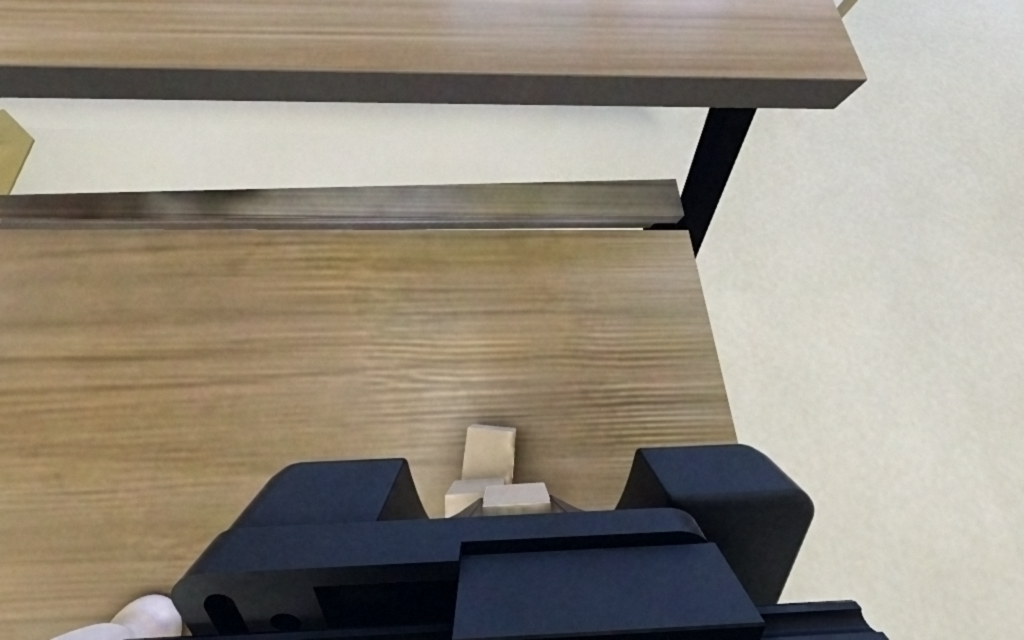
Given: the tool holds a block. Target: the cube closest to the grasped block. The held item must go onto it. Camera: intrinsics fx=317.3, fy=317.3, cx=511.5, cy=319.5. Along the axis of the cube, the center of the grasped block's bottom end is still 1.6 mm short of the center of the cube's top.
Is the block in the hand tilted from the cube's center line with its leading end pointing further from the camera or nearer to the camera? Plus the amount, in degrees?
nearer, 1°
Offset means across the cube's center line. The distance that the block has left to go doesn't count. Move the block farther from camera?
Yes
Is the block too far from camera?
No
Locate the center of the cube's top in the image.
(474, 526)
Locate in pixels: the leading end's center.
(516, 516)
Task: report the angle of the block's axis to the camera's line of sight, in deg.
19°
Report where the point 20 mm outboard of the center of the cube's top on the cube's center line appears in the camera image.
(470, 545)
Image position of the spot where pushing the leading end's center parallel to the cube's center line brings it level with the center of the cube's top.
(516, 515)
